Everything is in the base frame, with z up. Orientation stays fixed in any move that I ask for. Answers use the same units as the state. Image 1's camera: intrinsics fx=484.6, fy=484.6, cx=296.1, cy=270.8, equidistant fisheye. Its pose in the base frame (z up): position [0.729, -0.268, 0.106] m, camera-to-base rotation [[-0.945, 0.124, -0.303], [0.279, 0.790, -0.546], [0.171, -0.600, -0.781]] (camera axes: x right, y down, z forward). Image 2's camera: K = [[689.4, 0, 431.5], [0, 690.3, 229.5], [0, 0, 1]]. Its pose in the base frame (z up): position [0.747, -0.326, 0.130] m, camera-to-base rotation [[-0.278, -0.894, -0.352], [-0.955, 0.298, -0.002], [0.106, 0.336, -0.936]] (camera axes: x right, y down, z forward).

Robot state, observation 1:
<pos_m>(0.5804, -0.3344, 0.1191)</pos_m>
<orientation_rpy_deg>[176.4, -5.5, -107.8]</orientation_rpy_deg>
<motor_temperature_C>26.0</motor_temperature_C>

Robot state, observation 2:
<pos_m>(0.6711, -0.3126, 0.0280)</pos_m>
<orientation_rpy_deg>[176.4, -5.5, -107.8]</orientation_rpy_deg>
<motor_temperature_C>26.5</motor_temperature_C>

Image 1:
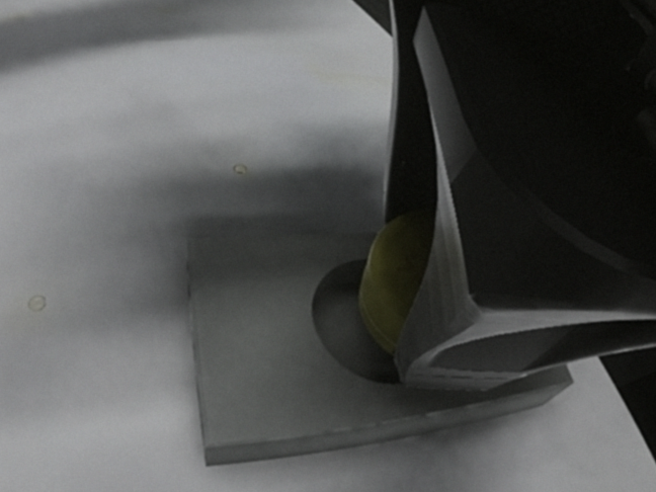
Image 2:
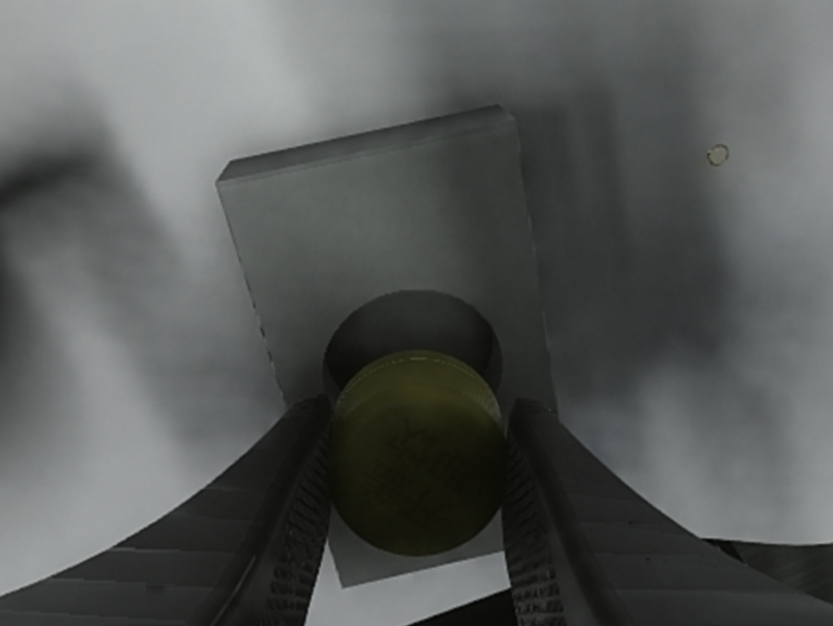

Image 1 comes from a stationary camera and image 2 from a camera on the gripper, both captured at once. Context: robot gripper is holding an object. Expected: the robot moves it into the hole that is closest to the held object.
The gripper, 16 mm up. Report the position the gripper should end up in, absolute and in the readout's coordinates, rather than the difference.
(0.6711, -0.3126, 0.0440)

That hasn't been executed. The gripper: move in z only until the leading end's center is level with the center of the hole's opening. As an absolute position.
(0.6711, -0.3126, 0.0213)

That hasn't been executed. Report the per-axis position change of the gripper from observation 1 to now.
(0.0907, 0.0218, -0.0911)

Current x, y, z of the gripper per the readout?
(0.6711, -0.3126, 0.0280)
